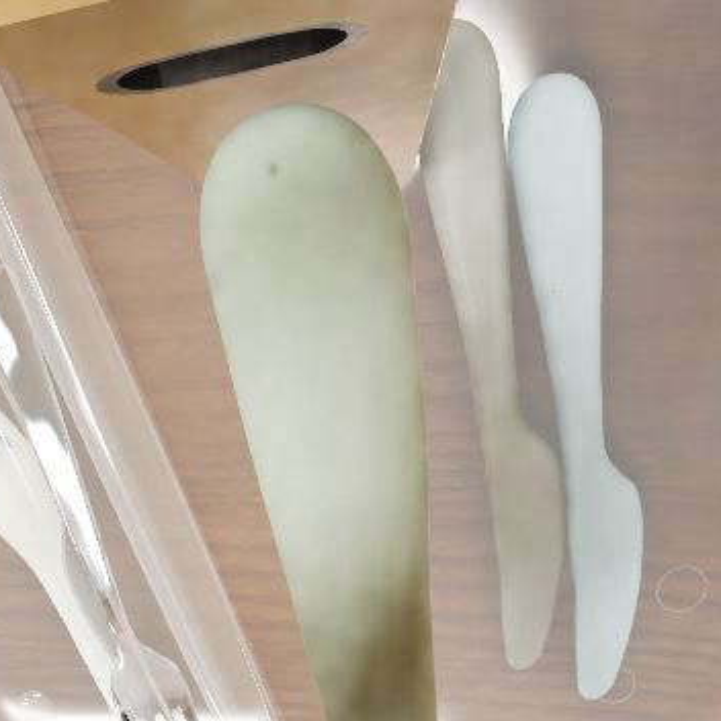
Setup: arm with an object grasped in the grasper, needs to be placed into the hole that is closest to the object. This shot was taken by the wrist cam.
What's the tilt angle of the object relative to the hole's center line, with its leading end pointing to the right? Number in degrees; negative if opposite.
+2

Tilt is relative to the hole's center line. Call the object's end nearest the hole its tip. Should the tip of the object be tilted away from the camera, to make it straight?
No

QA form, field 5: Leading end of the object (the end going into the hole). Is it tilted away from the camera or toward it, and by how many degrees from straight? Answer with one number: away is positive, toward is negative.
11°

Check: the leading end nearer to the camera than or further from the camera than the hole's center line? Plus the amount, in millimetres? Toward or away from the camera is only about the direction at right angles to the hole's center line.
Further, 3.2 mm

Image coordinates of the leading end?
(282, 108)

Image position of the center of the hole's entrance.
(231, 60)

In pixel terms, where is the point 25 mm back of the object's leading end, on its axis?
(323, 354)

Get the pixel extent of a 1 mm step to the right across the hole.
10.2

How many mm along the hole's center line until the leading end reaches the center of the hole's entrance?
4.1 mm

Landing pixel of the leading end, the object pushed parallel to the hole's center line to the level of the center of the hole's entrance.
(273, 62)

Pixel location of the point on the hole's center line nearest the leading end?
(241, 108)
